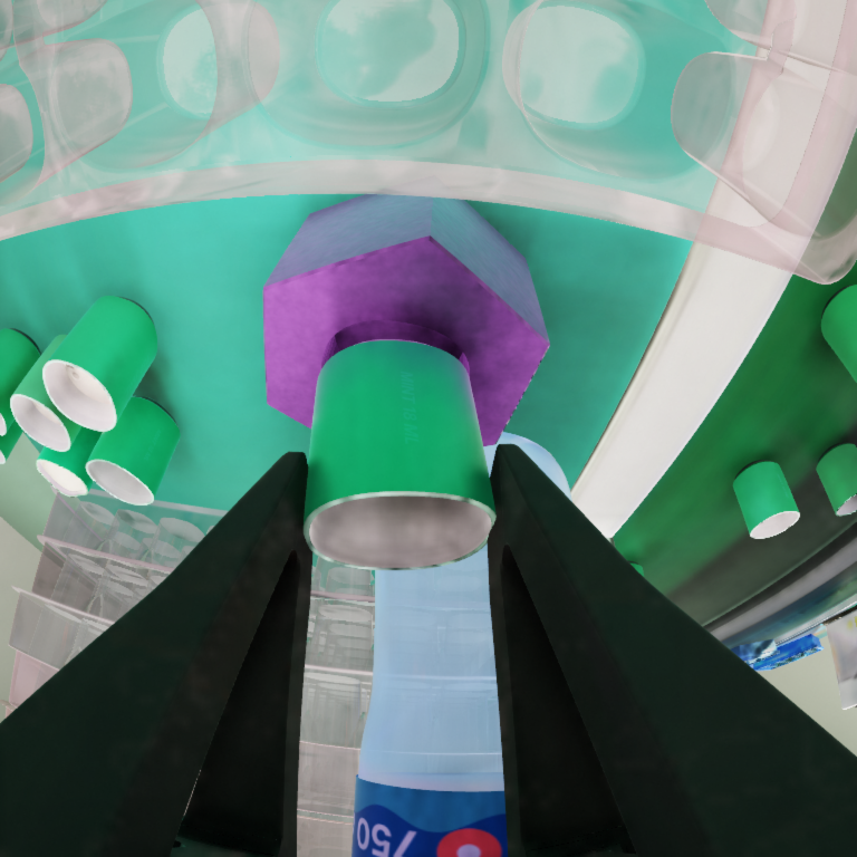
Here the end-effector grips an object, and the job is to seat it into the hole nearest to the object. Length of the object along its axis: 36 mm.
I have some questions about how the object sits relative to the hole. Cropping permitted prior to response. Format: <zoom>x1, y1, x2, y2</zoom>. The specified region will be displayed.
<zoom>210, 240, 640, 670</zoom>
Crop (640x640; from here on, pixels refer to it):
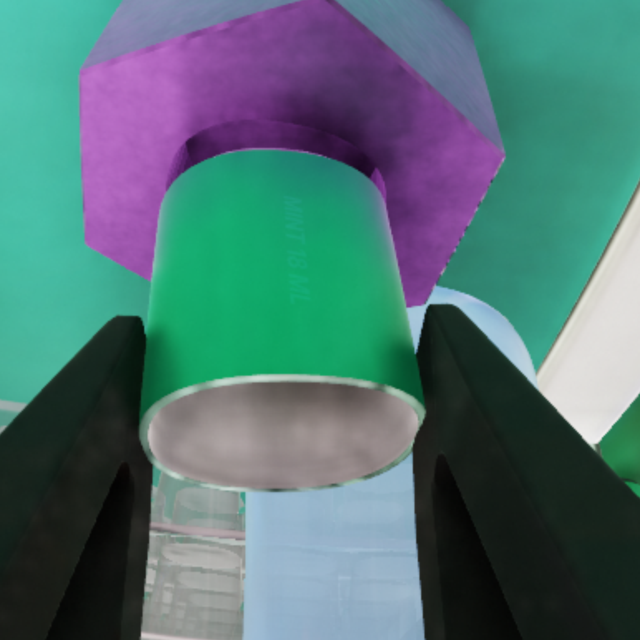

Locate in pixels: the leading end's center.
(271, 208)

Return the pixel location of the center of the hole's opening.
(274, 204)

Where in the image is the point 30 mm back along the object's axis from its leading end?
(280, 400)

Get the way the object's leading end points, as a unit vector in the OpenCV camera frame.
[-0.08, -0.77, 0.63]

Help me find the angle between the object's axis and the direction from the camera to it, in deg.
44 degrees

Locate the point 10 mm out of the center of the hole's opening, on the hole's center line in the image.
(267, 255)

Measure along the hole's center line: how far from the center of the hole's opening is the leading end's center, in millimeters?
2.7 mm

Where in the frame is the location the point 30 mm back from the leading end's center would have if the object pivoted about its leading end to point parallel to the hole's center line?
(247, 397)

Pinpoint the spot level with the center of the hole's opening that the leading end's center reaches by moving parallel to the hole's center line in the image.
(273, 195)

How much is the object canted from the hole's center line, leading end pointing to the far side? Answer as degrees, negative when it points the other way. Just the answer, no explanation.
0

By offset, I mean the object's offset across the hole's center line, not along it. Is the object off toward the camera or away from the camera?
toward the camera

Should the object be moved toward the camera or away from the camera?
away from the camera

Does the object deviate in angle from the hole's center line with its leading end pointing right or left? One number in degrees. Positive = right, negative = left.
-7

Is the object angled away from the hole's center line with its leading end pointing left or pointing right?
left

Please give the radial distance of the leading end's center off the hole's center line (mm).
1.6 mm
